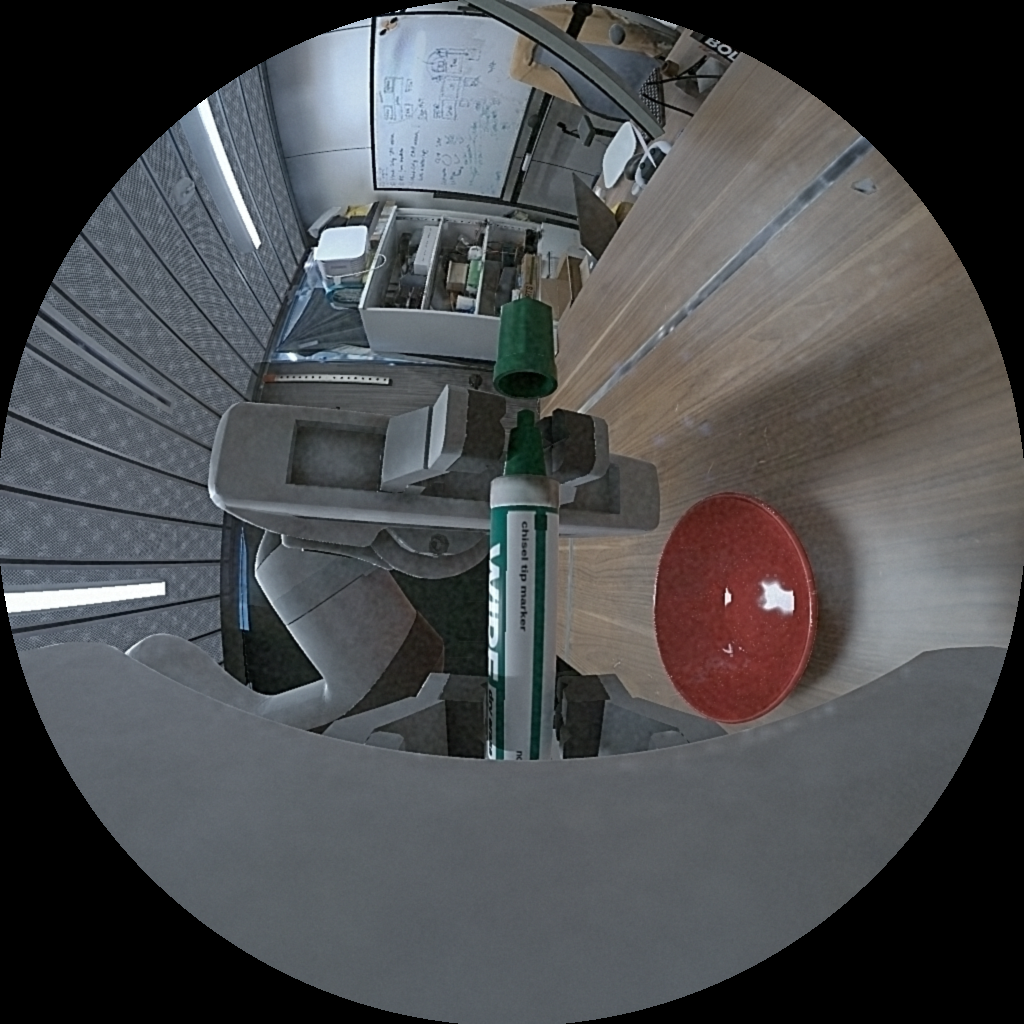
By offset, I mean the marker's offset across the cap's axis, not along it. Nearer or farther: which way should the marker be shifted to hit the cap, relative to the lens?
Farther
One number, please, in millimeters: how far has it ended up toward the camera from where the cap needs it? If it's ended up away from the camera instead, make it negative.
+2.3 mm
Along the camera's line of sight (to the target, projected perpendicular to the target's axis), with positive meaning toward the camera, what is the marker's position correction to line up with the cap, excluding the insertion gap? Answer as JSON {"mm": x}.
{"mm": -2.3}
